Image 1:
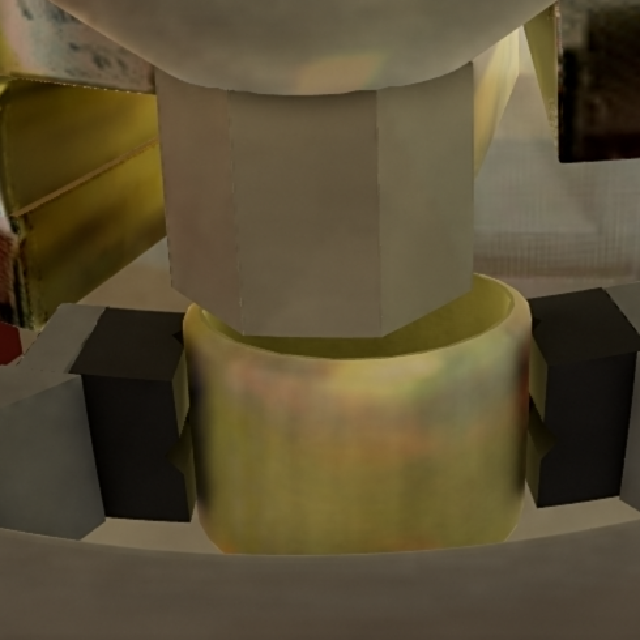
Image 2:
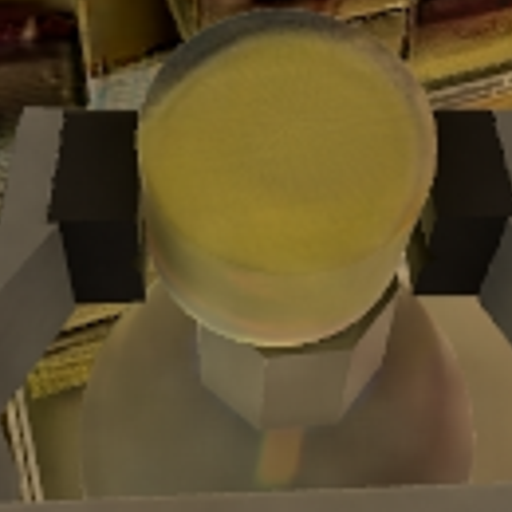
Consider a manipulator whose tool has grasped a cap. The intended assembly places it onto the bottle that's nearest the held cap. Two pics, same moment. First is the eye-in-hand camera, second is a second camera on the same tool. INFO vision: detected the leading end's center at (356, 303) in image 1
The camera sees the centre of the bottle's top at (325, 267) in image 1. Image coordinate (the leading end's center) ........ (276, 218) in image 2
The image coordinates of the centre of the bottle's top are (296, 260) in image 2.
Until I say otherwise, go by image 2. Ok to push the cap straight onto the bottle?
No. Swing the cap's tail end 10° farther from the camera, pivoting on its leading end. Move the cap 3.2 mm right and 2.4 mm closer to the camera. Then guide it straight on.
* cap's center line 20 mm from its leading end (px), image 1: (360, 472)
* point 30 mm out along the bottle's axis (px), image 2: (312, 112)
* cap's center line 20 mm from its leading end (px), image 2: (286, 145)
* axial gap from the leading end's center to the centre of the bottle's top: 5.7 mm
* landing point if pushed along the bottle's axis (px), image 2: (274, 243)
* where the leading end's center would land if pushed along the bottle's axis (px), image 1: (355, 254)
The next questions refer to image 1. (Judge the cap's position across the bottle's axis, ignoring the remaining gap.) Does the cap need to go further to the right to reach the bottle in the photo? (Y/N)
N
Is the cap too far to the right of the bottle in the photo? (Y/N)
Y
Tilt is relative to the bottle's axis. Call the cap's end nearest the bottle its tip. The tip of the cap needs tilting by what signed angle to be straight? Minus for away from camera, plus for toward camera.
+11°
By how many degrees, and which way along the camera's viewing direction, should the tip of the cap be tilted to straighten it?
11° toward the camera
